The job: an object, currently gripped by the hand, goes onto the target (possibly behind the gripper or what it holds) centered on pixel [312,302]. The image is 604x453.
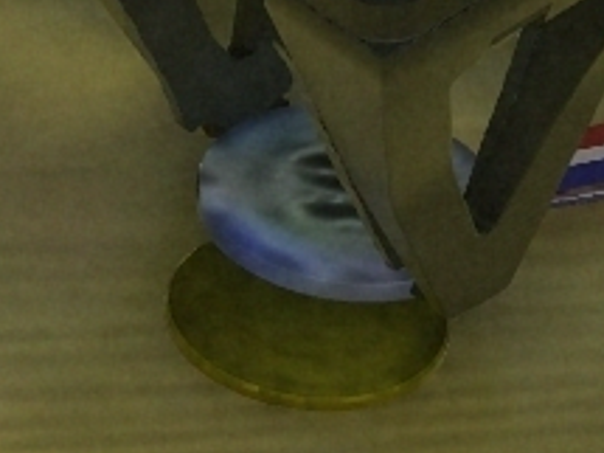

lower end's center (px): (347, 210)
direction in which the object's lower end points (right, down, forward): [-0.13, 0.81, 0.57]
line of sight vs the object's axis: 54°
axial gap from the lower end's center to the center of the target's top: 1 mm
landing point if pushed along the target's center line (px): (346, 218)
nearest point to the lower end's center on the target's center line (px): (314, 294)

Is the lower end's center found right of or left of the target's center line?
right

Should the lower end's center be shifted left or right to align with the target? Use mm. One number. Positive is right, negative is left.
-3

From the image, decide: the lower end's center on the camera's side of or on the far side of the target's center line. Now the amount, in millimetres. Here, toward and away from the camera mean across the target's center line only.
19 mm to the far side

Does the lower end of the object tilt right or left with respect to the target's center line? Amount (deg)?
1° right
